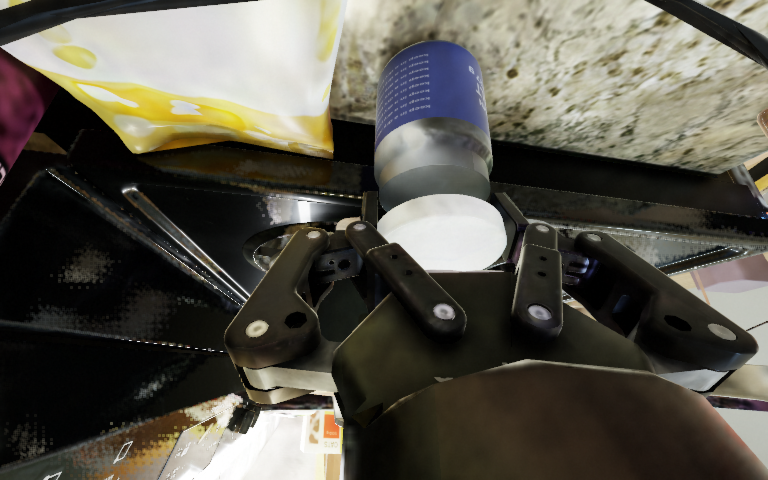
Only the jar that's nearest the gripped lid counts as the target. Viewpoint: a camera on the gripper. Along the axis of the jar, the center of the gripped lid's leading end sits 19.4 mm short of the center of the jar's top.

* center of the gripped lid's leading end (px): [436, 235]
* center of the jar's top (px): [433, 199]
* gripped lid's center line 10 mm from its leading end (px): [438, 252]
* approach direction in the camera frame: [0.01, -0.92, 0.39]
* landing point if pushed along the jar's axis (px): [434, 203]
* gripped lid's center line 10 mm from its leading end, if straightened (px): [437, 254]
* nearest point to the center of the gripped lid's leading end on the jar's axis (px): [435, 232]
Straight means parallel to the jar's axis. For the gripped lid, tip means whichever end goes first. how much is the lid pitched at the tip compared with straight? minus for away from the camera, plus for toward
-9.5°
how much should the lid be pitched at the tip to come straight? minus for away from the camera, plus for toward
+9.5°
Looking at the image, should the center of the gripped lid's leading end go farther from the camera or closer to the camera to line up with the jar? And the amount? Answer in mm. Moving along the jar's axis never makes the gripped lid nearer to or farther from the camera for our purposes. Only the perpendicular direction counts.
closer, 4 mm
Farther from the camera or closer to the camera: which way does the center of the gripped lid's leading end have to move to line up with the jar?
closer
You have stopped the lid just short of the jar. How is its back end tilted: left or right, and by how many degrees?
Right, 3.1°
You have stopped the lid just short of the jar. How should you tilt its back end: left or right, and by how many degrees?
Left, 3.1°
